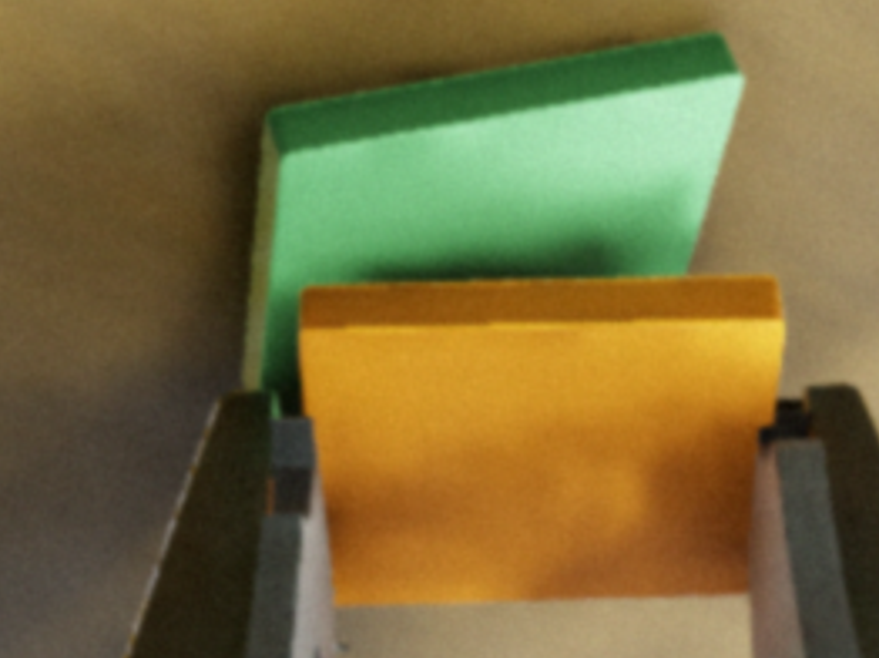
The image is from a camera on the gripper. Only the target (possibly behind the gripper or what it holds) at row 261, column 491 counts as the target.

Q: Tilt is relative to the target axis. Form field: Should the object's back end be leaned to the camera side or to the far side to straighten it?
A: The back end should be leaned 10° to the far side.
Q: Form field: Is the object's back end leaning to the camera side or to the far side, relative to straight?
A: The back end leans 10° to the camera side.
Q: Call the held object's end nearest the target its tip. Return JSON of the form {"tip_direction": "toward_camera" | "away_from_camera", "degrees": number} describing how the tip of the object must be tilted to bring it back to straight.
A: {"tip_direction": "toward_camera", "degrees": 10}
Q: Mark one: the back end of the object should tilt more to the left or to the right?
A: right
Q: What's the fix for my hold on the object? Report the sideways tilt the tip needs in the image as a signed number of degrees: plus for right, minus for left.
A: -14°
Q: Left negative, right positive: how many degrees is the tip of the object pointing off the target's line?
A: 14°
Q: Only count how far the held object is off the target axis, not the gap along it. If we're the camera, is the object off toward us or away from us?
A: away from us
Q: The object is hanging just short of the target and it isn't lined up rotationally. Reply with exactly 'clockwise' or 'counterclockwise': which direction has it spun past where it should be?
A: counterclockwise
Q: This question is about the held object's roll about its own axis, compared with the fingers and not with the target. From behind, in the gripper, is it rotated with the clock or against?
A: with
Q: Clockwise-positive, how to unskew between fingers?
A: -2°
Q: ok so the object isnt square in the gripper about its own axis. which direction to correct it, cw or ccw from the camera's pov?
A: ccw
